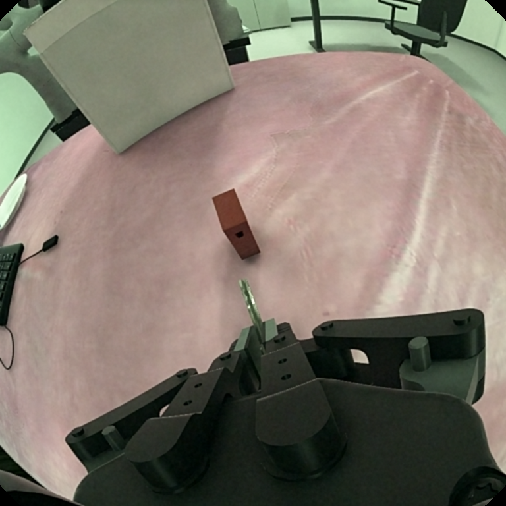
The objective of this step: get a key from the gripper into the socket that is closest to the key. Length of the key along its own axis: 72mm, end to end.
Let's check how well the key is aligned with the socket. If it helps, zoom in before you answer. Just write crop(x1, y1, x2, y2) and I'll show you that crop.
crop(170, 200, 320, 350)
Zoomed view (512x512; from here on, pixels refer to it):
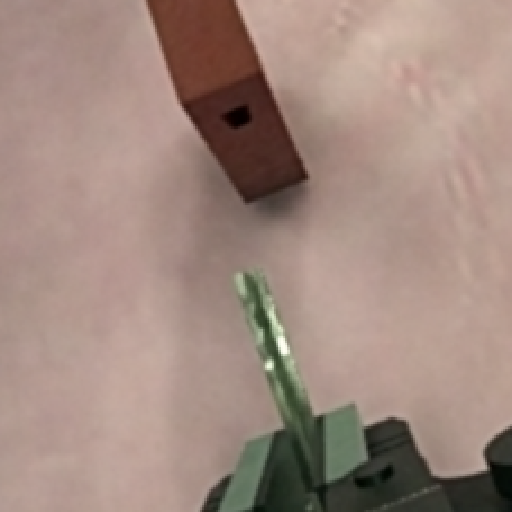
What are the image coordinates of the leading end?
(248, 271)
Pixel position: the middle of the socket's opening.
(238, 117)
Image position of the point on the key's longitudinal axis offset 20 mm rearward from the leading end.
(286, 378)
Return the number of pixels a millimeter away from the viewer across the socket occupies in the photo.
2.6
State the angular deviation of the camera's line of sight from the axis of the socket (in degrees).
59
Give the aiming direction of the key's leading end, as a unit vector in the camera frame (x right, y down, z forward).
[-0.33, -0.87, 0.35]
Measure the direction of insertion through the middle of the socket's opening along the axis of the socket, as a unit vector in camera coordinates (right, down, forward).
[-0.33, -0.84, 0.43]
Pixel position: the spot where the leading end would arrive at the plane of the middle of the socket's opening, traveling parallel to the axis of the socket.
(197, 124)
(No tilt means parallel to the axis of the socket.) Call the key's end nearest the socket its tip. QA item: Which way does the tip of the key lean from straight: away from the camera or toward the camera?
The tip leans 5° toward the camera.
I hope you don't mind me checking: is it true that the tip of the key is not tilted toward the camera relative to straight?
No
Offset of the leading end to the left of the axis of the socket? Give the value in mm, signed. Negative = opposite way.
+7.7
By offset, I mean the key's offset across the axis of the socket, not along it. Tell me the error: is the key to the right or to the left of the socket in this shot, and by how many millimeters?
To the left, 7.7 millimeters
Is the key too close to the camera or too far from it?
Too close
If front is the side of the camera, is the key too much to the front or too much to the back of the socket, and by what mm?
Too much to the front, 2.9 mm.
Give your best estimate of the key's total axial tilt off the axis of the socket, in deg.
5
